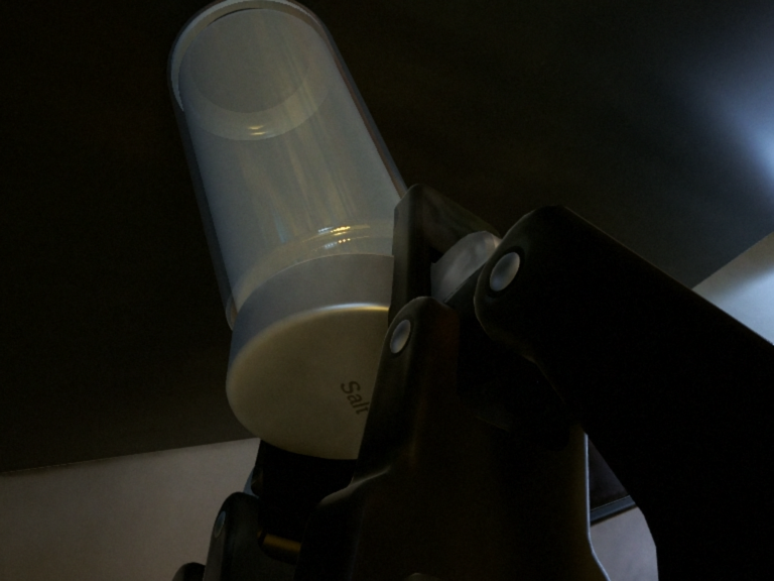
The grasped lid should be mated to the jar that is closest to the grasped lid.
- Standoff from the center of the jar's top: 8.8 mm
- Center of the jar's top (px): (339, 301)

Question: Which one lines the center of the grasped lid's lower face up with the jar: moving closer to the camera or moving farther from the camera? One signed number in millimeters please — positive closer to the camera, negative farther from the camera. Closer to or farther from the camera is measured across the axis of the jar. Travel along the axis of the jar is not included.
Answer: -0.3
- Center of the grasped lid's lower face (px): (353, 339)
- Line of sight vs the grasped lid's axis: 49 degrees
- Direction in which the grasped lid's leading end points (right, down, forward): [-0.09, -0.70, 0.71]
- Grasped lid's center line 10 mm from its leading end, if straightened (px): (370, 386)

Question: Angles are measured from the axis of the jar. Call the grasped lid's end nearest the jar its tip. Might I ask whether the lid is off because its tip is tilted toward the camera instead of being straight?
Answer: No

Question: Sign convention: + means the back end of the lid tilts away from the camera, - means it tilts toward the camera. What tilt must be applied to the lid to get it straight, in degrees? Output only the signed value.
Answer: +17
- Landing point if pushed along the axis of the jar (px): (338, 301)
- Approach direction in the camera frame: [-0.34, -0.81, 0.48]

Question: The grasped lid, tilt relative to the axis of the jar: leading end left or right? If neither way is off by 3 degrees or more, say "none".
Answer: Right

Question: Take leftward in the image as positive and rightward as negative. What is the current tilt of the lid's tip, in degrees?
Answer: -12°
